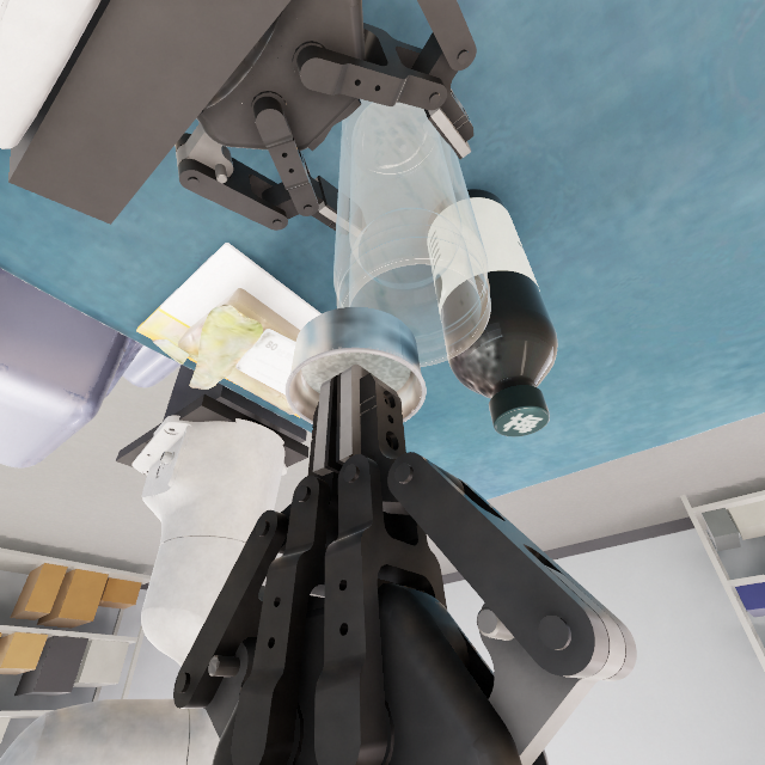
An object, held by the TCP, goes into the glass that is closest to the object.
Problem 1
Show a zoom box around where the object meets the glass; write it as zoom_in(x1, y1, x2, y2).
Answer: zoom_in(110, 120, 540, 550)
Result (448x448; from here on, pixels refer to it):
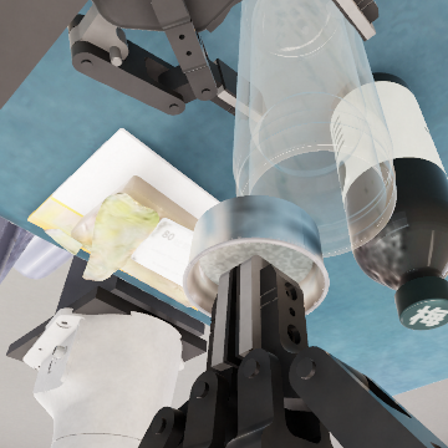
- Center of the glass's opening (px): [317, 209]
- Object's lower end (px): [256, 242]
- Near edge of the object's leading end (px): [250, 194]
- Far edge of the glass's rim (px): [316, 254]
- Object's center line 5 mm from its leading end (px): [256, 252]
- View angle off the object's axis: 48 degrees
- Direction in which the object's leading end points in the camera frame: [-0.03, -0.79, 0.61]
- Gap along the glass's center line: 13.0 mm
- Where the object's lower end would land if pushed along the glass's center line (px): [256, 217]
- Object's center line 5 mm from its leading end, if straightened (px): [256, 252]
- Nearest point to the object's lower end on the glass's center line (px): [320, 233]

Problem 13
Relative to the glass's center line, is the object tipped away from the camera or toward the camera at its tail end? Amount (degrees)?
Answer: 0 degrees

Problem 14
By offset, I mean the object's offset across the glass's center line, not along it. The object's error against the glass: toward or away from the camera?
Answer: Away

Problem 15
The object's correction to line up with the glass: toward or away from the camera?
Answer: Toward
